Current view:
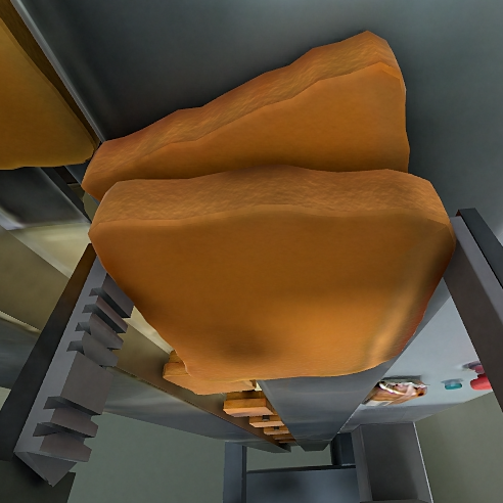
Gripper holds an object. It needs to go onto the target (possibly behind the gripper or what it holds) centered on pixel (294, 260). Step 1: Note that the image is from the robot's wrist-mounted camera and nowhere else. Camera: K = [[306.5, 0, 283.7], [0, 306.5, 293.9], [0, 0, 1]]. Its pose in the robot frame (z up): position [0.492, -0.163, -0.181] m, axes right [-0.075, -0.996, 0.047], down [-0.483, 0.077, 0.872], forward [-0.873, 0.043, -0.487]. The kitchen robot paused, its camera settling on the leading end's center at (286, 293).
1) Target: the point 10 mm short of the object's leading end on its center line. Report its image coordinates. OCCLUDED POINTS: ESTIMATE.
(288, 320)

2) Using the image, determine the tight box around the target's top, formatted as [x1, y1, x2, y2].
[70, 42, 419, 331]

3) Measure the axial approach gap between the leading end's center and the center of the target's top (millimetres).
5.8

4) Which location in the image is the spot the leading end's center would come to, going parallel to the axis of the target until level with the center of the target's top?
(285, 277)

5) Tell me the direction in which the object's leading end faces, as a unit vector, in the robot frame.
[-0.06, 0.01, -1.00]

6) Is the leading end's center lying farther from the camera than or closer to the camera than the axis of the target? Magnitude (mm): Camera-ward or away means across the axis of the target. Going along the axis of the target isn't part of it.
9.6 mm farther

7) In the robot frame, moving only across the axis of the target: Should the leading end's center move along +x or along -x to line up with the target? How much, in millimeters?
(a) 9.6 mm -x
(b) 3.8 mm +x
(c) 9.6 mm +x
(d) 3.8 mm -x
c

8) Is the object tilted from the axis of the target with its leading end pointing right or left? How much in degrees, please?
0 degrees

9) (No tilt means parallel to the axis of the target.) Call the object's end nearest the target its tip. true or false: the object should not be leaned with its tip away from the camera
true

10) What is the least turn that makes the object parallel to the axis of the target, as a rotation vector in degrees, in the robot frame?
[0, -4, 0]

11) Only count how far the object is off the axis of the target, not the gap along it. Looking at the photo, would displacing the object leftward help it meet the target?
No

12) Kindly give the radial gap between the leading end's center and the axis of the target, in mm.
10.1
